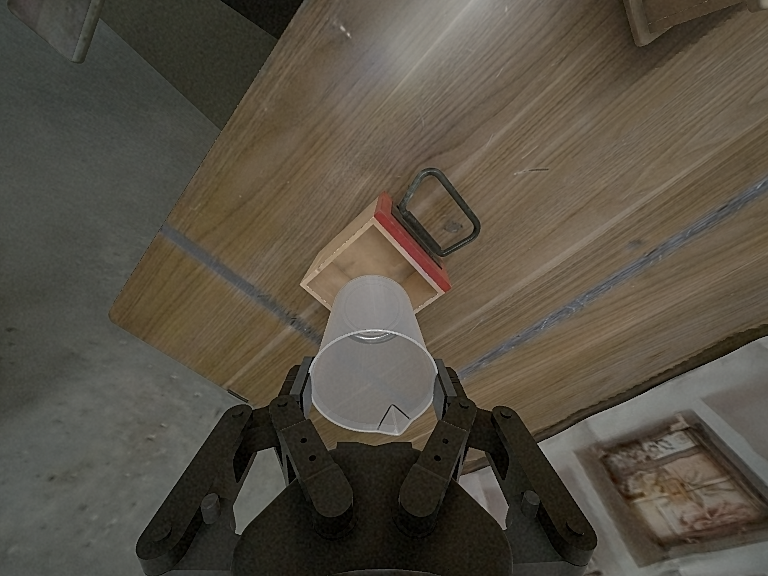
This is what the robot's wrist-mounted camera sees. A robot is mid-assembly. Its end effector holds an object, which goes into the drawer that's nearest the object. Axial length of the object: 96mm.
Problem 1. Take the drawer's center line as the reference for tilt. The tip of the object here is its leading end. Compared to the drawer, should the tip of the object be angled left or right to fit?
Right.
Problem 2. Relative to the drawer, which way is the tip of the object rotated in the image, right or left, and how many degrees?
Left, 4 degrees
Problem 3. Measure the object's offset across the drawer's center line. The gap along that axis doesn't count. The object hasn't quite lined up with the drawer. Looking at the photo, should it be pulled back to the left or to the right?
It should be pulled back to the left.
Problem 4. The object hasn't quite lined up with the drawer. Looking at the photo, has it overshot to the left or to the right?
It has overshot to the right.
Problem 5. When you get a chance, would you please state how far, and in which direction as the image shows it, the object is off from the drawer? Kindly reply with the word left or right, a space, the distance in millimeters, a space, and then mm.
right 2.8 mm
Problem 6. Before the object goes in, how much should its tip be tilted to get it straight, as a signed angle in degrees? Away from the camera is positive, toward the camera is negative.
-7°
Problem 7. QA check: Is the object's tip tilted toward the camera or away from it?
The tip is tilted 7° away from the camera.
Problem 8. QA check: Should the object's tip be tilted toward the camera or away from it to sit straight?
The tip should be tilted 7° toward the camera.
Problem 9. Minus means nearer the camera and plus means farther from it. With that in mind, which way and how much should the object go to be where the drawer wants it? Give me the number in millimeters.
+15.8 mm
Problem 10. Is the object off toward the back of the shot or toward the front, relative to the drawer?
Toward the front
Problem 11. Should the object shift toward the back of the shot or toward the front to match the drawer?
Toward the back
